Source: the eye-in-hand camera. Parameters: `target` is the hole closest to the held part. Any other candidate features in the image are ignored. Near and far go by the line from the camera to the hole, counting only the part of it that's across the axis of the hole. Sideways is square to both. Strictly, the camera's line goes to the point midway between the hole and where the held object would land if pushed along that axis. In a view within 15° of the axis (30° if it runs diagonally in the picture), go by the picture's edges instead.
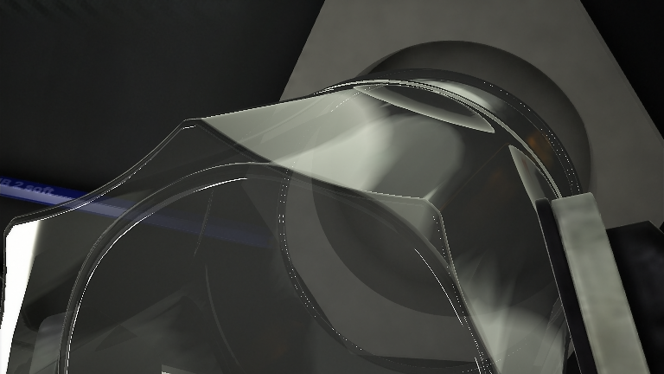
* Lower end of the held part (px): [423, 226]
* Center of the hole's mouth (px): [447, 184]
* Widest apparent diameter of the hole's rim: 286 px
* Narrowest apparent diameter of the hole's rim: 274 px
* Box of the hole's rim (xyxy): [311, 40, 597, 316]
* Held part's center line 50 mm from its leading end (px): [380, 272]
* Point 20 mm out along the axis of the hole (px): [438, 202]
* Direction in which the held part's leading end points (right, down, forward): [0.28, -0.12, 0.95]
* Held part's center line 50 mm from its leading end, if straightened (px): [385, 303]
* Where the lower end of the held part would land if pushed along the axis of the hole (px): [438, 195]
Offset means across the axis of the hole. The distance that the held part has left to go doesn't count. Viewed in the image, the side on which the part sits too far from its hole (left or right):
Left
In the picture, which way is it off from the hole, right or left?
left
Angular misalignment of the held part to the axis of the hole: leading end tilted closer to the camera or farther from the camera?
Farther
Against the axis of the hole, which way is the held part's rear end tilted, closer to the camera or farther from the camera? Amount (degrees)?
Closer, 6 degrees
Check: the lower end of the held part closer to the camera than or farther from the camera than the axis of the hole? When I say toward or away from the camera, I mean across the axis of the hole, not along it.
Farther
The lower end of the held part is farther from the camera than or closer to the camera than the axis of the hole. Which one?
Farther
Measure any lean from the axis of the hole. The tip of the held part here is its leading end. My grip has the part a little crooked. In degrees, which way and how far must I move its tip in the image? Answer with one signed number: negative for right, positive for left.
4°
